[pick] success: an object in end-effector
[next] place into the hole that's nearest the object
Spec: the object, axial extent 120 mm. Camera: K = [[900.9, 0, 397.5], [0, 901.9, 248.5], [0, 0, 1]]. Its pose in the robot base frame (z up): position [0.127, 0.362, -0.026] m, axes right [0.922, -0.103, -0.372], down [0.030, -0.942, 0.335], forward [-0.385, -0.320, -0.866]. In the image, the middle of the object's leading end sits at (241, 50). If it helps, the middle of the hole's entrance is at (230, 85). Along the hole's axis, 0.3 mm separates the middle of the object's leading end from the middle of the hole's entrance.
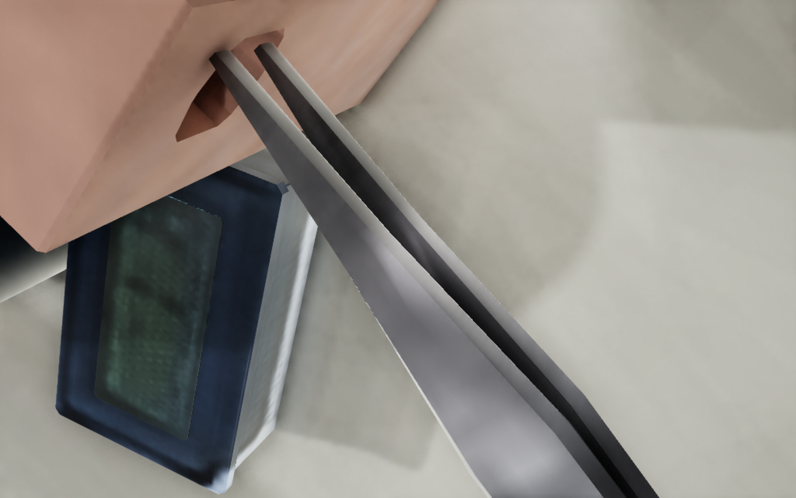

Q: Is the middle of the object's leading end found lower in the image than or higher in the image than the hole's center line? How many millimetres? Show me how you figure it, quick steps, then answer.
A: Leading end at (241, 50), hole at (230, 85)
Gap along the axis ≈ 0.3 mm
Pushed straight in, it lands at (238, 47)
Its miss has a component of 33.4 px up in the image
Scale that way ≈ 12.77 px/mm
Offset = 33.4 / 12.77 = 2.6 mm
So: 2.6 mm higher
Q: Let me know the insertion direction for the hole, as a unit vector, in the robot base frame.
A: [-0.71, 0.71, 0.00]
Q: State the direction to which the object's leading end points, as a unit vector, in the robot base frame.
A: [-0.58, 0.81, -0.06]
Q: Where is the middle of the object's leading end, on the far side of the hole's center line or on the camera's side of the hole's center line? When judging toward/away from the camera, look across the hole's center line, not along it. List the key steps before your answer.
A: Leading end at (241, 50), hole at (230, 85)
Gap along the axis ≈ 0.3 mm
Pushed straight in, it lands at (238, 47)
Its miss has a component of 20.1 px towards the camera
Scale that way ≈ 4.03 px/mm
Offset = 20.1 / 4.03 = 5.0 mm
So: Camera's side
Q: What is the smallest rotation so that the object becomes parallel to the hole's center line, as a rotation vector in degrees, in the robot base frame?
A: [3, 3, 9]
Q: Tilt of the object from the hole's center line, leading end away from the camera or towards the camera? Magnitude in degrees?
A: 1° towards
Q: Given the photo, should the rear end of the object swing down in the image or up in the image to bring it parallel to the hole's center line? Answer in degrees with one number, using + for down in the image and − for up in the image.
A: -10
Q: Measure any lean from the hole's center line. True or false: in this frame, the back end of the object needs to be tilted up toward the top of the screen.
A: True
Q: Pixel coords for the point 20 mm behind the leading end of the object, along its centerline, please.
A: (399, 263)
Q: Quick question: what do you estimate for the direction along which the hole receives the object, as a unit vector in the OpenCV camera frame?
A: [-0.72, -0.69, 0.05]
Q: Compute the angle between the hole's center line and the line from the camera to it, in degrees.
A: 73
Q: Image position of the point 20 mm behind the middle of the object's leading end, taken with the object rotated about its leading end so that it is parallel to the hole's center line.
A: (434, 232)
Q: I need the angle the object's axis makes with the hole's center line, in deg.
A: 10
